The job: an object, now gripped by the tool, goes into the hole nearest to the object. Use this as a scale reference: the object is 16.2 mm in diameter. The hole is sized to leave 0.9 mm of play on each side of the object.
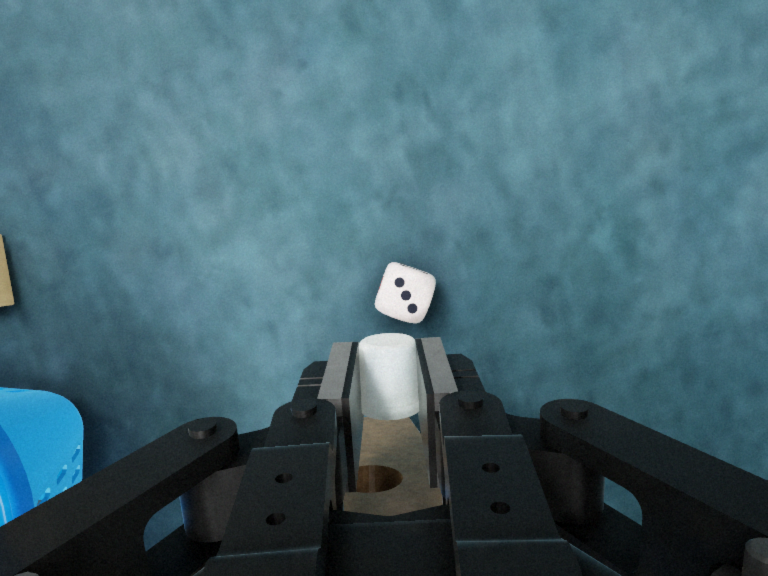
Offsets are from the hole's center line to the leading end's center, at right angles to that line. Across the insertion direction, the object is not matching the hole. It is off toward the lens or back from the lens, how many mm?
Toward the lens, 7.1 mm.

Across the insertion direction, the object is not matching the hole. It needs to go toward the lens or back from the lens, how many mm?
Back from the lens, 7.1 mm.

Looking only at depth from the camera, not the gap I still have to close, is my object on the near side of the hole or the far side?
It's on the near side.

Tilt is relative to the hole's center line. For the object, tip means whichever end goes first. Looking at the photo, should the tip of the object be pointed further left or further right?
It should be pointed further left.

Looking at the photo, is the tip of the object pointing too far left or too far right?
It's pointing too far right.

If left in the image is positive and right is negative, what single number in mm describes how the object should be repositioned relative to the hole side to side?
+5.9 mm

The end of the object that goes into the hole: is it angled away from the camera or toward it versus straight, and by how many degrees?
Away from the camera, 5°

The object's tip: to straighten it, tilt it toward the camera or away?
Toward, by 5°.

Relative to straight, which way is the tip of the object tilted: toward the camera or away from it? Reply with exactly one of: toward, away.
away
